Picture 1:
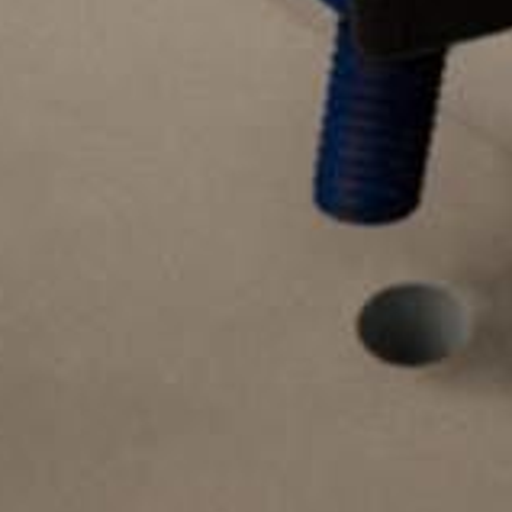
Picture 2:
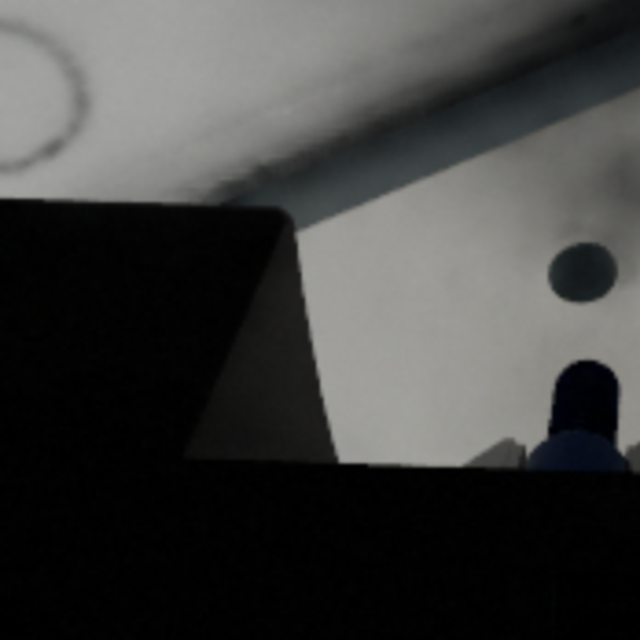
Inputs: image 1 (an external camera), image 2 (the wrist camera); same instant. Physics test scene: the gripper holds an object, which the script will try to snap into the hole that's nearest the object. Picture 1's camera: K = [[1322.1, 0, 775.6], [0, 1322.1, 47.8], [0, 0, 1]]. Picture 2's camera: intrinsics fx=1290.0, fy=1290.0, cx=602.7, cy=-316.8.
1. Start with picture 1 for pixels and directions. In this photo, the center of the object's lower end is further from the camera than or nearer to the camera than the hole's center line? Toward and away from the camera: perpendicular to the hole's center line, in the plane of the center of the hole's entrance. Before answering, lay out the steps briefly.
Picture 1: leading end at (366, 198), hole at (415, 322)
Picture 2: leading end at (587, 388), hole at (583, 273)
Let g be the gap along the axis, d the offset away from picture 1's camera, and s the offset to the right in picture 1
s ≈ -4.3 mm
In picture 1 it looks 9.4 mm out along the axis: 0.67 g + 0.74 d + 0.02 s = 9.4
In picture 2 it looks 12.8 mm out along the axis: 0.63 g - 0.38 d - 0.68 s = 12.8
Solving: g = 15.1 mm, d = -0.9 mm
Answer: nearer
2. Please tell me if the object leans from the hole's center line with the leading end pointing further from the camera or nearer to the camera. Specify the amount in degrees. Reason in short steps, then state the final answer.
Leading end at (366, 198)
10 mm back along its center line: (385, 83)
If it were straight, that would be at (369, 97)
The difference has a component of 17.6 px further from the camera
At about 8.44 px/mm, that's 17.6 / 8.44 = 2.1 mm
Its rear end leans asin(2.1 / 10) = 12° that way, so its leading end points nearer to the camera
Answer: nearer, 12 degrees
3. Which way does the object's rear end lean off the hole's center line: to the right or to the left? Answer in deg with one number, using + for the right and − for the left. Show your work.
Leading end at (366, 198)
10 mm back along its center line: (385, 83)
If it were straight, that would be at (369, 97)
The difference has a component of 14.6 px to the right
At about 14.14 px/mm, that's 14.6 / 14.14 = 1.0 mm
Its rear end leans asin(1.0 / 10) = 6° that way, so its leading end points to the left
Answer: 6
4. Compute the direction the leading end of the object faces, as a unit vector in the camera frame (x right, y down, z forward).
[-0.26, 0.90, 0.36]
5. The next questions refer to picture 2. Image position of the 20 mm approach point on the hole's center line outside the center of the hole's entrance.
(597, 388)
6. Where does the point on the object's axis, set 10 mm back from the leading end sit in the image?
(581, 441)
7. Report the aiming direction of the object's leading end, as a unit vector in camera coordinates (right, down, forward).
[0.05, -0.07, 1.00]
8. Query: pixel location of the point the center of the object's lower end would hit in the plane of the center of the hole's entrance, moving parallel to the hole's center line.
(577, 301)
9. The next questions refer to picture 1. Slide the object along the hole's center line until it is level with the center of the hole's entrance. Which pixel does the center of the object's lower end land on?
(361, 331)
